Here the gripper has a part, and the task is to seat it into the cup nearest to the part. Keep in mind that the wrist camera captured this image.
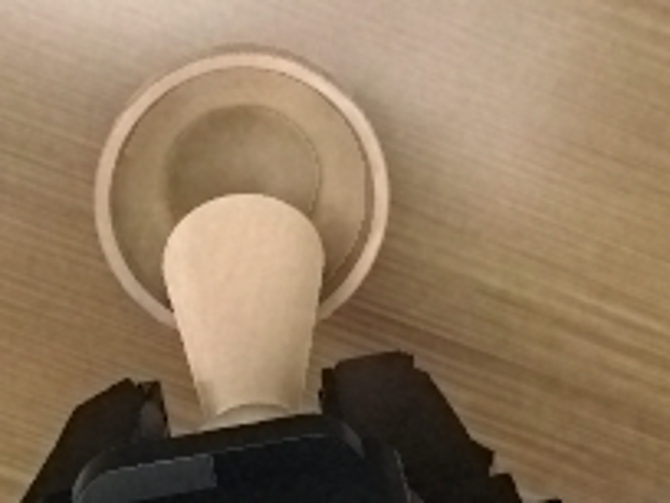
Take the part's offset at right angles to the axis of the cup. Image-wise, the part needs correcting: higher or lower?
Higher
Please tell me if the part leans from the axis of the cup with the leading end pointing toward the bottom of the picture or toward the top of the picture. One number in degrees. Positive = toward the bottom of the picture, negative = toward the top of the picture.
-23
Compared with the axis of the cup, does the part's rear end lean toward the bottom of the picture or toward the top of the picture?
down
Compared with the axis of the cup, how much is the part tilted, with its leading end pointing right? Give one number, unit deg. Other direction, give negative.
-1
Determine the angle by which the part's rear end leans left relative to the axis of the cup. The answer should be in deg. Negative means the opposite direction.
-1
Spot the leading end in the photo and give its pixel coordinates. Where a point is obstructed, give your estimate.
[243, 262]
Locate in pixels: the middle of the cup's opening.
[243, 198]
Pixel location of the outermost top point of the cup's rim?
[242, 66]
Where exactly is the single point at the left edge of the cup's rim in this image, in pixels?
[109, 200]
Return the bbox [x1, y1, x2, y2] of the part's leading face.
[162, 192, 323, 328]
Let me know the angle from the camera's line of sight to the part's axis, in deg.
34°
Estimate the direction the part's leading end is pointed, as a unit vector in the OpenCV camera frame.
[-0.11, -0.41, 0.90]
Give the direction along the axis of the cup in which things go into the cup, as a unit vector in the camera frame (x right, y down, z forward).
[-0.10, -0.03, 0.99]
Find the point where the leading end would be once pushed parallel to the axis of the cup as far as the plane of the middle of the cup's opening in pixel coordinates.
[243, 253]
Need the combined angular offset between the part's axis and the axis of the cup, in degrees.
23°
